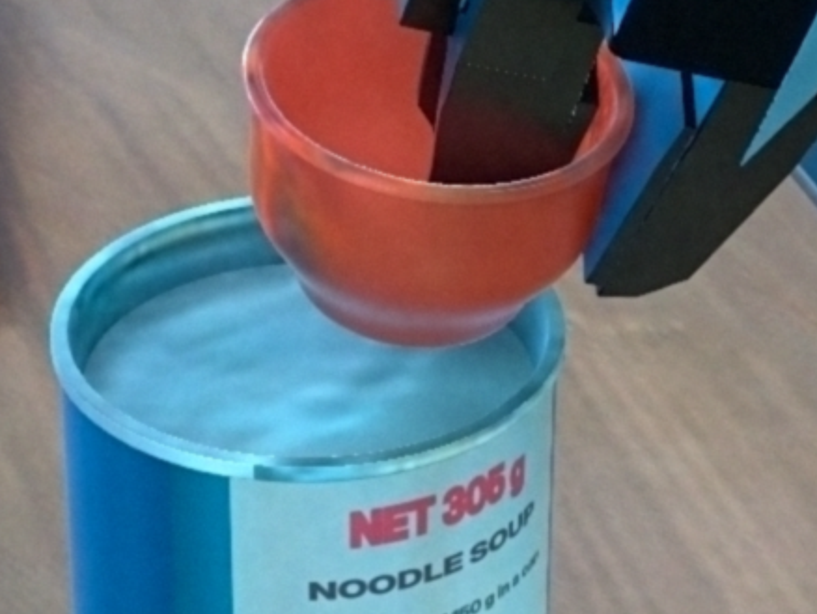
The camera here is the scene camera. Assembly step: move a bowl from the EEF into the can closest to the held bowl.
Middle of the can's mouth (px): [308, 320]
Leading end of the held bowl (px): [409, 284]
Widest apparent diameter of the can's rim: 476 px
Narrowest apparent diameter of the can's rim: 254 px
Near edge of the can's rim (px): [305, 455]
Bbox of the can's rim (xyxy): [71, 200, 547, 454]
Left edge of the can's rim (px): [67, 320]
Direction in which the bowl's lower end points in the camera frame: [-0.12, 0.77, 0.63]
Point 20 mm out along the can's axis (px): [306, 180]
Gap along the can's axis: 3 mm
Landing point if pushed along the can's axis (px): [409, 306]

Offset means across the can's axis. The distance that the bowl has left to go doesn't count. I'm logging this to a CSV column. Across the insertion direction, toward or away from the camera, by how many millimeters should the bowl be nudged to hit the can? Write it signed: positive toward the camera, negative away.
3

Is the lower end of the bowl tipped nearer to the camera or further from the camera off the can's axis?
Further

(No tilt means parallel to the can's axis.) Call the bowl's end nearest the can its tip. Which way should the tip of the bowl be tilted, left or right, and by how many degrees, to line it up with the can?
Right, 6 degrees

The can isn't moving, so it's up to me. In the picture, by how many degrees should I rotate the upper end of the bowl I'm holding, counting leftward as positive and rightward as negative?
6°
